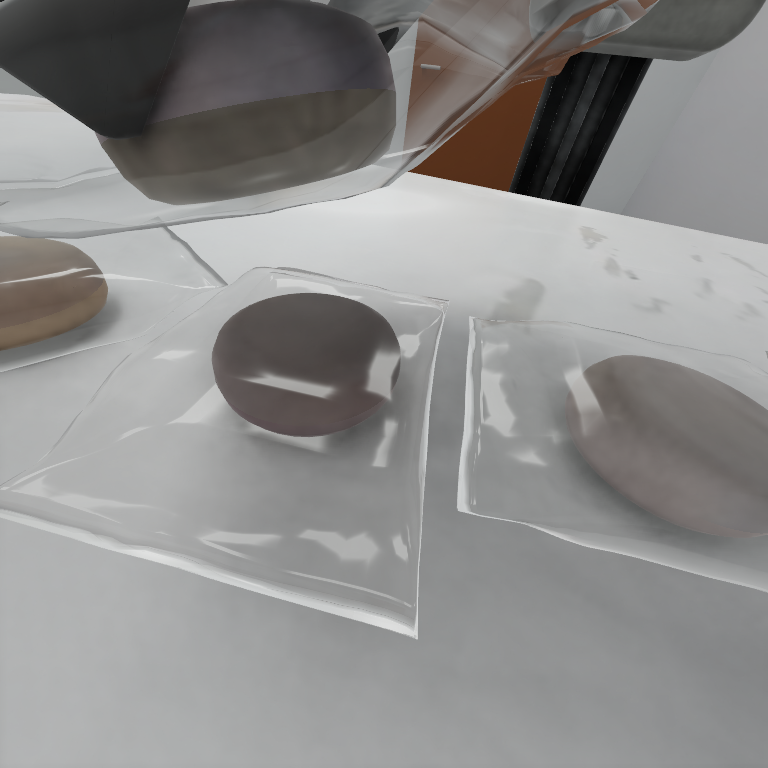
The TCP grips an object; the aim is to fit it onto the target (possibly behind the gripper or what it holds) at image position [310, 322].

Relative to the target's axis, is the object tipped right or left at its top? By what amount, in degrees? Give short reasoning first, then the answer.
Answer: Leading end at (279,194)
10 mm back along its center line: (254,117)
If it were straight, that would be at (270,117)
The difference has a component of 16.7 px left
At about 7.16 px/mm, that's 16.7 / 7.16 = 2.3 mm
Its top leans asin(2.3 / 10) = 13° that way, so its leading end points right
Answer: Left, 13 deg
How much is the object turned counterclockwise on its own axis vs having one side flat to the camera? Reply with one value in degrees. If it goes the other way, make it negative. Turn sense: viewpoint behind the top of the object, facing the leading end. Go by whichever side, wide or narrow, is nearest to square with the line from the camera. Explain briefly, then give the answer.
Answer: Across its leading end, its midline runs from (170,212) to (424,171)
Square to the camera, that would run from (125,228) to (414,165)
So it's rolled about 32° clockwise
Answer: -32
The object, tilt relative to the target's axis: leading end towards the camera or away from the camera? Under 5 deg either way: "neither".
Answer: Towards
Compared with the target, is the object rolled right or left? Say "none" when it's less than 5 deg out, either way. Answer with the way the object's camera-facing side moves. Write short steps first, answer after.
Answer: Across its leading end, its midline runs from (170,212) to (424,171)
Matched to the target, that would run from (167,213) to (425,170)
So it's rolled about 2° left
Answer: none
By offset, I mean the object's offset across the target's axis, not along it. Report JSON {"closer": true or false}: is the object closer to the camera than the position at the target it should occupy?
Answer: {"closer": false}
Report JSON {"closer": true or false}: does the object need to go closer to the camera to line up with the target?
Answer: {"closer": true}
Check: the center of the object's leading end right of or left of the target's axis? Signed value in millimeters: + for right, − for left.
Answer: -3.4
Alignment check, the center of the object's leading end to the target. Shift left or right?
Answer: Right
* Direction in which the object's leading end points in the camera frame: [0.15, 0.76, 0.63]
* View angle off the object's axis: 86 deg
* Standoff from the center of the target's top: 22.0 mm
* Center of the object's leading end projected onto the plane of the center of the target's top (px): (293,309)
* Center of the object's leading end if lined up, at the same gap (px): (302,205)
